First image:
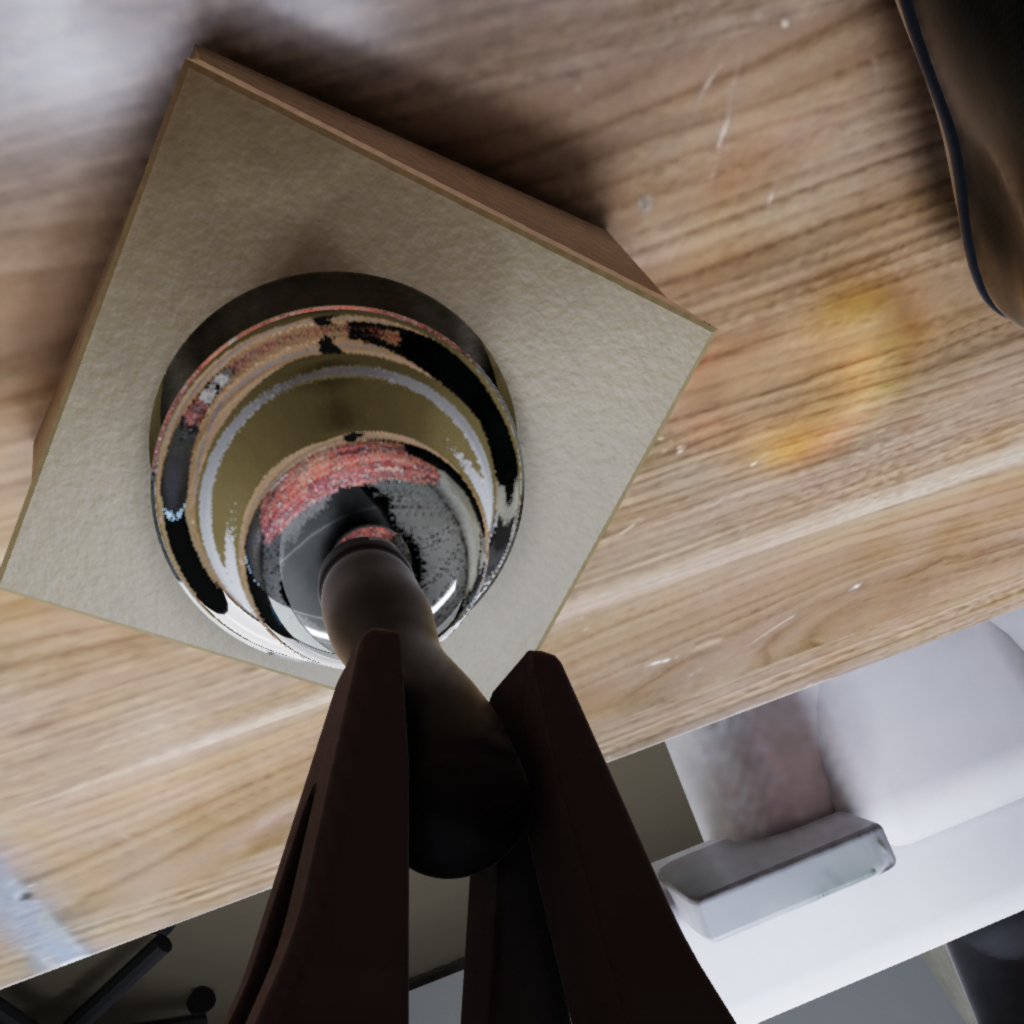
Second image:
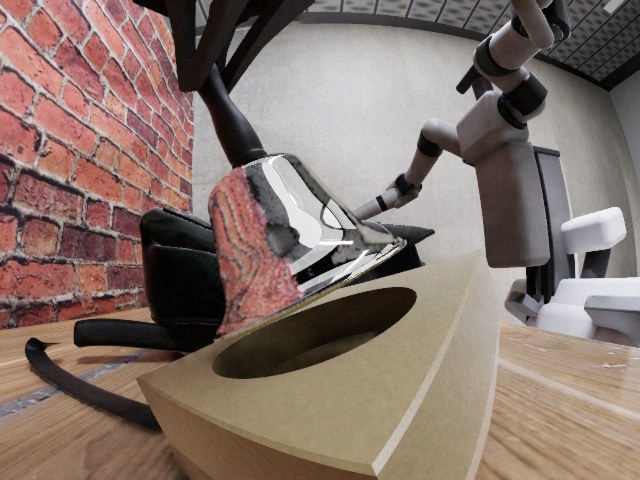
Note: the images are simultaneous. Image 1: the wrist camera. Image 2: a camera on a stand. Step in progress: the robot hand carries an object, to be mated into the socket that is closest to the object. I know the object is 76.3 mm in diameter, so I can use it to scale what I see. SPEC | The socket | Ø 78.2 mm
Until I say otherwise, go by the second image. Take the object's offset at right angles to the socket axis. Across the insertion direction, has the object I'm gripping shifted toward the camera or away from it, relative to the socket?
It has shifted toward the camera.

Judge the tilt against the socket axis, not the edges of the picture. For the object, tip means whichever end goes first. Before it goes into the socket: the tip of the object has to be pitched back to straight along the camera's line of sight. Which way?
Away from the lens

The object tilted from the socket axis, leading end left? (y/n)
No

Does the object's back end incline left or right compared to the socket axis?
Left
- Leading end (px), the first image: (345, 491)
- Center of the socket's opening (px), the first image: (340, 454)
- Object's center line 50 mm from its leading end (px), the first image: (369, 564)
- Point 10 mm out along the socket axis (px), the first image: (342, 471)
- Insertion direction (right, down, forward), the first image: [-0.20, -0.40, 0.90]
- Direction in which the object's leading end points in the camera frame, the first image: [-0.23, -0.26, 0.94]
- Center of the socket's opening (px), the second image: (312, 326)
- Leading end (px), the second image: (312, 295)
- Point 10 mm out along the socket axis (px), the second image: (302, 300)
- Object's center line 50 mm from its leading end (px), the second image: (252, 178)
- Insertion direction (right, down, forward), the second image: [0.34, 0.94, -0.05]
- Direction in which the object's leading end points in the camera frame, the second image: [0.47, 0.88, -0.11]
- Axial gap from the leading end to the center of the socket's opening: 10.8 mm
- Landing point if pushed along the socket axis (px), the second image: (322, 322)
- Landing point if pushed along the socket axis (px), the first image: (342, 472)
